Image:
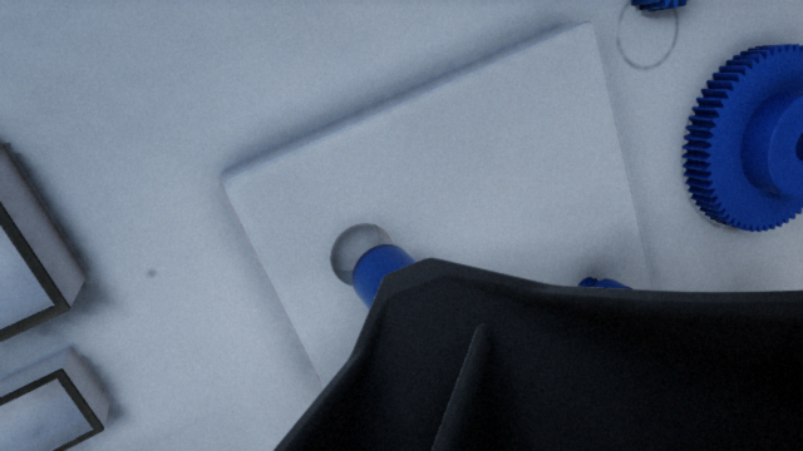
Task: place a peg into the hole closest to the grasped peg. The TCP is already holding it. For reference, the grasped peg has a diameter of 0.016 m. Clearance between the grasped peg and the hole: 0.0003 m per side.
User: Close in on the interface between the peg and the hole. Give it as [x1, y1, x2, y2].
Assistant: [290, 190, 450, 350]
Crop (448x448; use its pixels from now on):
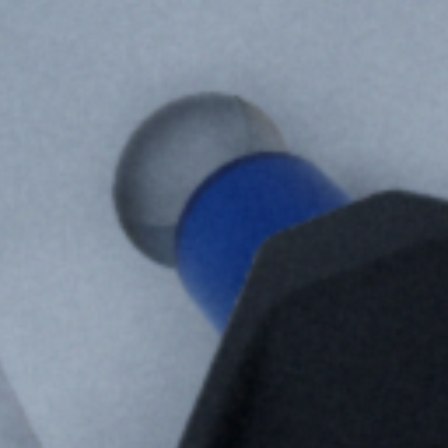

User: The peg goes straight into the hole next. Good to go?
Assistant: No. Swing the peg's rear end 3 degrees toward the top of the picture, pivoting on its leading end. Shift the peg 2.5 mm to the left and 2.6 mm toward the top of the picture. Then guide it straight in.

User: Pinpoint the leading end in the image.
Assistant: (258, 236)

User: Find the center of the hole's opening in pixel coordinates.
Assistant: (205, 184)

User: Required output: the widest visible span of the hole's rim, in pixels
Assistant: 184

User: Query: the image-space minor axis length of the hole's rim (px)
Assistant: 168

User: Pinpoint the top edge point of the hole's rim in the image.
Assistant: (203, 94)

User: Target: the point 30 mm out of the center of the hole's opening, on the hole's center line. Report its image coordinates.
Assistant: (317, 301)

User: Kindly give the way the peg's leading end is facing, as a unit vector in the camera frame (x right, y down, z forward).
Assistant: [-0.37, -0.28, 0.89]

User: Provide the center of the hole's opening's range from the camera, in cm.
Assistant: 14.8 cm

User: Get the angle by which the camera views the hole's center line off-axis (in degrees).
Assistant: 24

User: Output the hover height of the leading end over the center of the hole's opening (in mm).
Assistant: 8.2

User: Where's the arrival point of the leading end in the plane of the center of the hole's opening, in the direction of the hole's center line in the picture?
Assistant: (231, 208)
